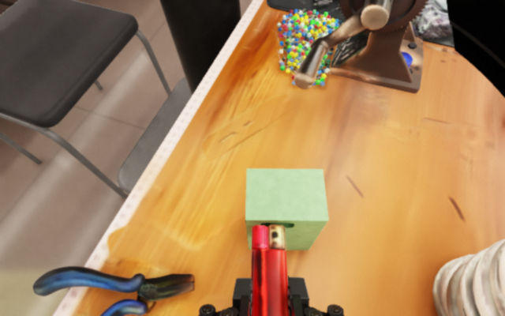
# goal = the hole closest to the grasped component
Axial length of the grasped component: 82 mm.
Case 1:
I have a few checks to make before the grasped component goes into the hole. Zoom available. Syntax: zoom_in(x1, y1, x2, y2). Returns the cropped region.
zoom_in(210, 146, 380, 316)
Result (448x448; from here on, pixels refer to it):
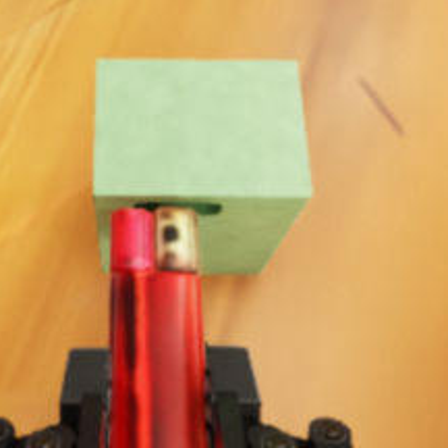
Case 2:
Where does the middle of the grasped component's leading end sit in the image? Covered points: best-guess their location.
[153, 211]
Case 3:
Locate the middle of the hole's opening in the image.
[177, 209]
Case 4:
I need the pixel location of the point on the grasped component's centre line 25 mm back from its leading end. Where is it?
[155, 316]
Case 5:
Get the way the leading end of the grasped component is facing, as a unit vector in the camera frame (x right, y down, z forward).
[0.02, -0.82, 0.58]
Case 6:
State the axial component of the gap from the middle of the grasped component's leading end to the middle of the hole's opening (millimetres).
1.0 mm
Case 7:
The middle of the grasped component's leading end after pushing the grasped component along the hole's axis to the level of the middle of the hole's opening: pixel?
[153, 207]
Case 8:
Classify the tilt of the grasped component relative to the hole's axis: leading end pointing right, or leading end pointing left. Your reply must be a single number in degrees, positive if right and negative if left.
0
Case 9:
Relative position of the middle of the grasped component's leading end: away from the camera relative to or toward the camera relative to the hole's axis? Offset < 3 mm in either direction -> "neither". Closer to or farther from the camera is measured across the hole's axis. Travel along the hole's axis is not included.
neither
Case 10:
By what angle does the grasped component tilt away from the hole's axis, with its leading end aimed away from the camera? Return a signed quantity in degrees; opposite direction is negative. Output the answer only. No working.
6
